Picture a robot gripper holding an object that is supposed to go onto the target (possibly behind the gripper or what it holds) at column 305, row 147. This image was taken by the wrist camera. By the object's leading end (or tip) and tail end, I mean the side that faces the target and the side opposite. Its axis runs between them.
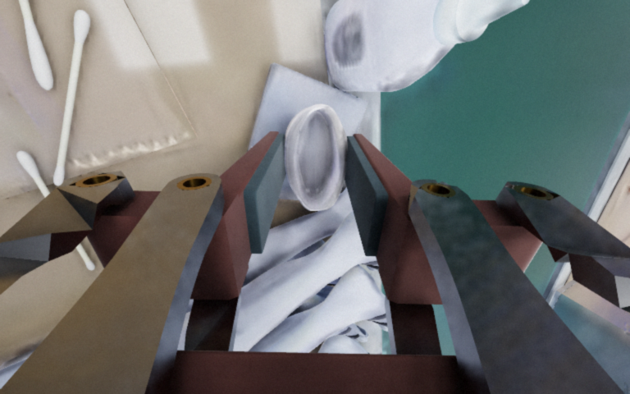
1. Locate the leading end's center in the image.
(311, 153)
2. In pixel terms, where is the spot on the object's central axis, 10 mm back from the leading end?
(315, 159)
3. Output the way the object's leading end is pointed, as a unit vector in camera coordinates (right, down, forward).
[-0.18, -0.43, 0.88]
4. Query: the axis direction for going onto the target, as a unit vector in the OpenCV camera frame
[-0.37, -0.39, 0.84]
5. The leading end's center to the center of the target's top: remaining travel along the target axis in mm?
21 mm
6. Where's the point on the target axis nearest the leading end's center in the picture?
(318, 155)
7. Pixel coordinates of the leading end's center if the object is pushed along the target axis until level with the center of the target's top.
(298, 145)
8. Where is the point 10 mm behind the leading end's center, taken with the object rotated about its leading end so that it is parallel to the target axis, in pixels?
(319, 158)
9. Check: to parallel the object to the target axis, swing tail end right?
Yes
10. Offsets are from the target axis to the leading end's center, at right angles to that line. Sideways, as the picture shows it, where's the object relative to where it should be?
Too far left
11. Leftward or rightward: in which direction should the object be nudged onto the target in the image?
Rightward
